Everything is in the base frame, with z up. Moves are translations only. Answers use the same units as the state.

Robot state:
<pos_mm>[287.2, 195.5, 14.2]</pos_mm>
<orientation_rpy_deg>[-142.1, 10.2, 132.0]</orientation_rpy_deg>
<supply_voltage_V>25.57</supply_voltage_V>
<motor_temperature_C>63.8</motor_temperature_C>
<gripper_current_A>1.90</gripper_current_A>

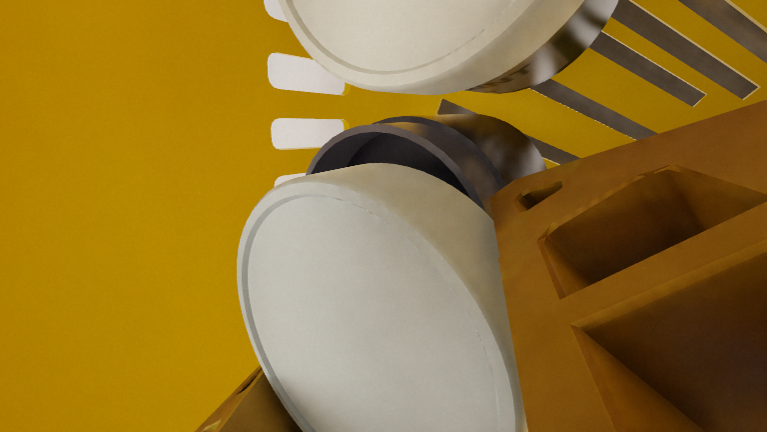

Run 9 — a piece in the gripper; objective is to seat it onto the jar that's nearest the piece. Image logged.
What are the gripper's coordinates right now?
[287.2, 195.5, 14.2]
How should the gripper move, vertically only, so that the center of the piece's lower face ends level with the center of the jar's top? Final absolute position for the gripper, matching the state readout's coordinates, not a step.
[287.2, 195.5, 8.0]
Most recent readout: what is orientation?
[-142.1, 10.2, 132.0]
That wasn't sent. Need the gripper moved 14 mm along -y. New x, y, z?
[287.2, 181.5, 14.2]
